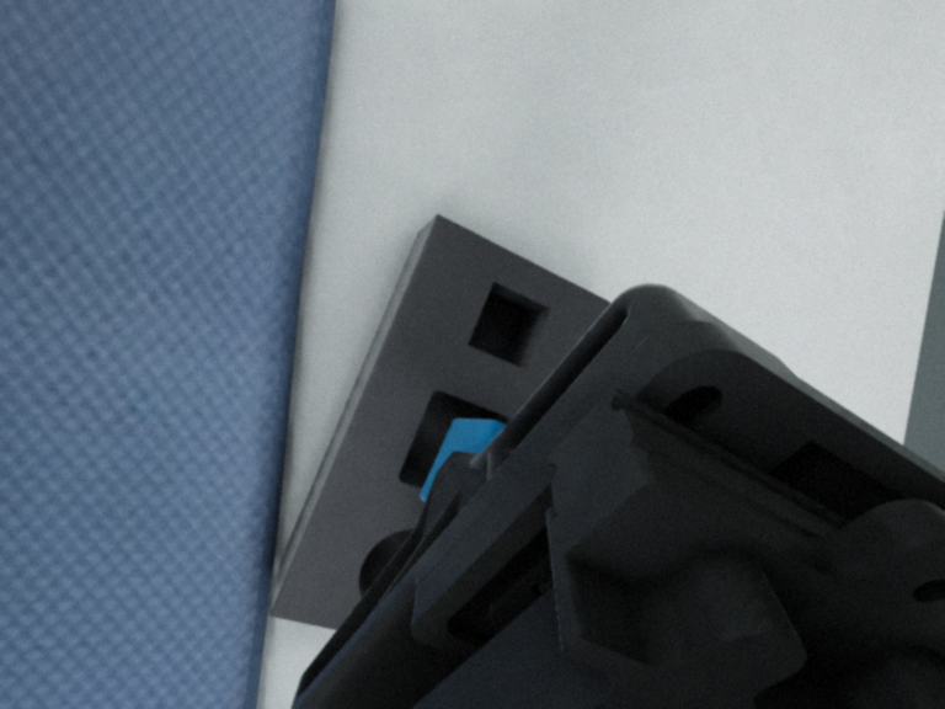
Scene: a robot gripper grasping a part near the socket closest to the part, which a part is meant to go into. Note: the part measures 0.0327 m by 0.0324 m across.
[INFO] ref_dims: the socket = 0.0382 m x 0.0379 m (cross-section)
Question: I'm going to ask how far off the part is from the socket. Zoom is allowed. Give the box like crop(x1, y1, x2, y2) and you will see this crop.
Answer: crop(350, 330, 580, 560)
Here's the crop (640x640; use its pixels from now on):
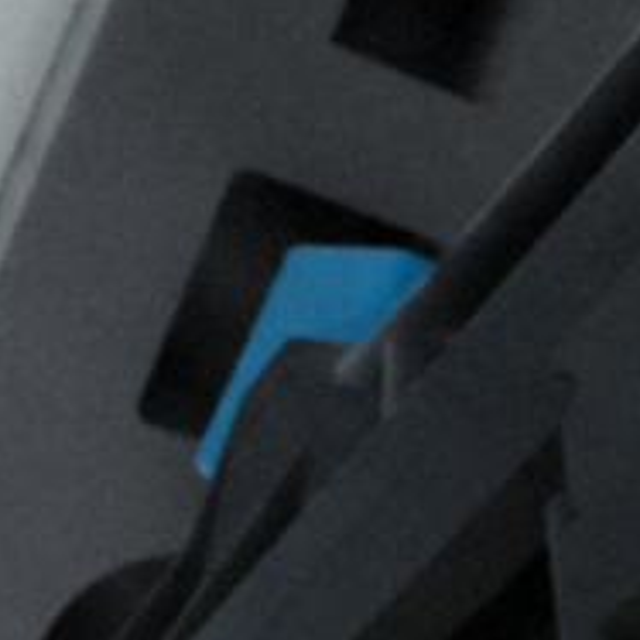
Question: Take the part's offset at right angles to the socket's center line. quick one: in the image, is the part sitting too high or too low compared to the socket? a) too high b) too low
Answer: b
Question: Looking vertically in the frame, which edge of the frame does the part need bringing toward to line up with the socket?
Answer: The top edge
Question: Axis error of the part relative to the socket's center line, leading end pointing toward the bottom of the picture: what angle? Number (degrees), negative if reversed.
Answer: +11.9
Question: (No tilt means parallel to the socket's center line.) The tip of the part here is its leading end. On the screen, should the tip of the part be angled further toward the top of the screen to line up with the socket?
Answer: Yes
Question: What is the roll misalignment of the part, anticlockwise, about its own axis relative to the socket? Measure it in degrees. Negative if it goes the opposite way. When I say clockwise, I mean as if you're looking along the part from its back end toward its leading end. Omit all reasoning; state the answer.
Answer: -5.9
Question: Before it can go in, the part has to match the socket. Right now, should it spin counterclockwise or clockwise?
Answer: counterclockwise
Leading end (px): [347, 400]
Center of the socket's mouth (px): [306, 334]
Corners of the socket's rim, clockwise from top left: [236, 163], [471, 254], [373, 495], [131, 418]
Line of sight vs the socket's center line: 21.9°
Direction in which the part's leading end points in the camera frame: [-0.33, 0.13, 0.93]
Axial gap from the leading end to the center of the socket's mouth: 11 mm
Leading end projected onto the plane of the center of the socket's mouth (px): [325, 377]
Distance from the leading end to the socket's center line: 7 mm
